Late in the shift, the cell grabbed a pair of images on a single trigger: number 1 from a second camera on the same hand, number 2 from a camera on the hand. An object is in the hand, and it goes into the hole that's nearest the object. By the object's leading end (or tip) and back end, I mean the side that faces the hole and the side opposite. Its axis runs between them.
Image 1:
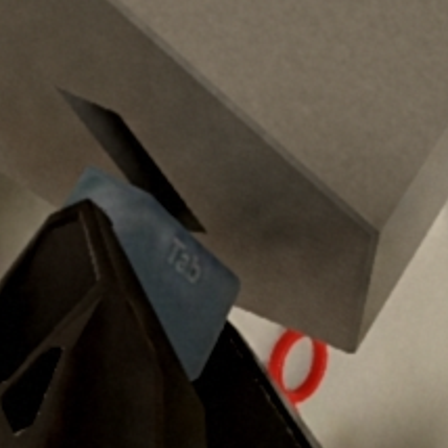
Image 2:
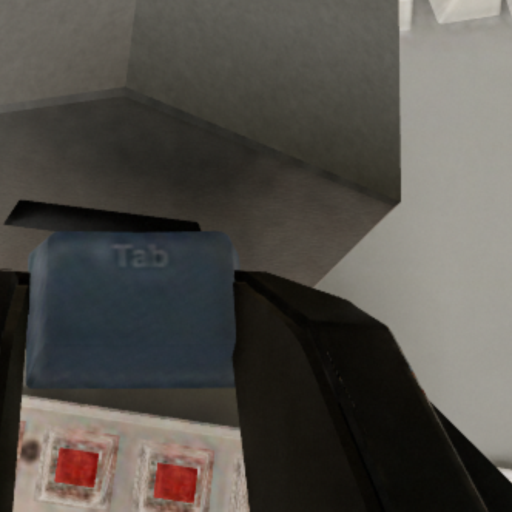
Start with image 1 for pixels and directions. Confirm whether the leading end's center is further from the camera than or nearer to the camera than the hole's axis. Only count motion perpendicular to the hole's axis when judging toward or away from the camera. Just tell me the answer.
Nearer

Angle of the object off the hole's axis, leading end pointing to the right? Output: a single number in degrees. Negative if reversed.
-8

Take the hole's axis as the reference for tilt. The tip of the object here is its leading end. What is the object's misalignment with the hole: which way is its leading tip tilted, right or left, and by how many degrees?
Left, 8 degrees

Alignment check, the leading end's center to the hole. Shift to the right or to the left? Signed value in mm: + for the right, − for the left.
-8.7

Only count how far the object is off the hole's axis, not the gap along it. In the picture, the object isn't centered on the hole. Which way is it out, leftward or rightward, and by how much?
Rightward, 8.7 mm

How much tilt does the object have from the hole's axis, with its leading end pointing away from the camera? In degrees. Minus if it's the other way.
-2

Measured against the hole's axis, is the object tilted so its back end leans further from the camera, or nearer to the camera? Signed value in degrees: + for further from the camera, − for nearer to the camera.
2
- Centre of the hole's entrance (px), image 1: (138, 168)
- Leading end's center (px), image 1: (177, 227)
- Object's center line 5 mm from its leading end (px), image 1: (158, 261)
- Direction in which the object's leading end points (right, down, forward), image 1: [0.48, -0.78, 0.40]
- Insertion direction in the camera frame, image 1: [0.58, -0.69, 0.43]
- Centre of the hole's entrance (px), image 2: (106, 224)
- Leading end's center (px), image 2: (136, 238)
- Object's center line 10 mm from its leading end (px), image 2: (139, 314)
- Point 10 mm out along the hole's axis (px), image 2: (98, 294)
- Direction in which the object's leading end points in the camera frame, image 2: [-0.01, -0.90, 0.43]
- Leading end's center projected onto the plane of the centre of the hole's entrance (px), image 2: (140, 205)
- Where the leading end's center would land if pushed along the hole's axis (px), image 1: (197, 201)

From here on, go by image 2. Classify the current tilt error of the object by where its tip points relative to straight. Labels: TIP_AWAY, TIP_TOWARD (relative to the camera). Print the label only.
TIP_AWAY

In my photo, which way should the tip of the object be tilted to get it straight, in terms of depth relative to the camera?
Toward the camera
